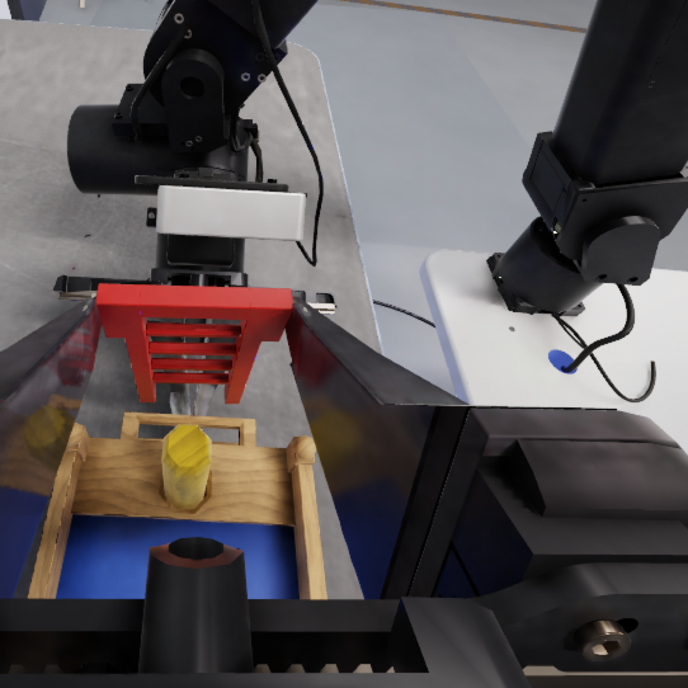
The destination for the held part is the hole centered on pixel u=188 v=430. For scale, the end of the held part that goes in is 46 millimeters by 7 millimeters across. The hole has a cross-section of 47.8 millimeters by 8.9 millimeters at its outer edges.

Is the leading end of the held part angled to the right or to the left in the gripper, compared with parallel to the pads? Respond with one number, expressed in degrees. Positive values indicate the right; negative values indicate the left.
-1
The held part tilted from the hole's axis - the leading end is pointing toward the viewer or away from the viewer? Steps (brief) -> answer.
If it were straight, the held part would be seen about 20° from end-on
It's seen about 16° from end-on
Its back end leans 20 - 16 = 4° toward the viewer, so its leading end points away from the viewer
Answer: away
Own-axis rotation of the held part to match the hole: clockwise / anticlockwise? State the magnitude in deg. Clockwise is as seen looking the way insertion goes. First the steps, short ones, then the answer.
Across its leading end, its midline runs from [143, 397] to [235, 399]
Matched to the hole, that would run from [143, 396] to [235, 401]
So it's rolled about 2° anticlockwise
Answer: clockwise, 2 degrees
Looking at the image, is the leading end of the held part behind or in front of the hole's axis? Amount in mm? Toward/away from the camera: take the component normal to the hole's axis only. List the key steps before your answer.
Leading end at [189, 398], hole at [188, 430]
Gap along the axis ≈ 2.8 mm
Pushed straight in, it lands at [189, 400]
Its miss has a component of 30.1 px away from the viewer
Scale that way ≈ 2.2 px/mm
Offset = 30.1 / 2.2 = 13.7 mm
Answer: behind, 13.7 mm
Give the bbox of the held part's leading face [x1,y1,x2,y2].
[143, 392, 235, 404]
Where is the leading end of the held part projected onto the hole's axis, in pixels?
[189, 429]
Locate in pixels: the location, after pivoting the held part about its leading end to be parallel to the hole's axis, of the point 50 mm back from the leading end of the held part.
[192, 350]
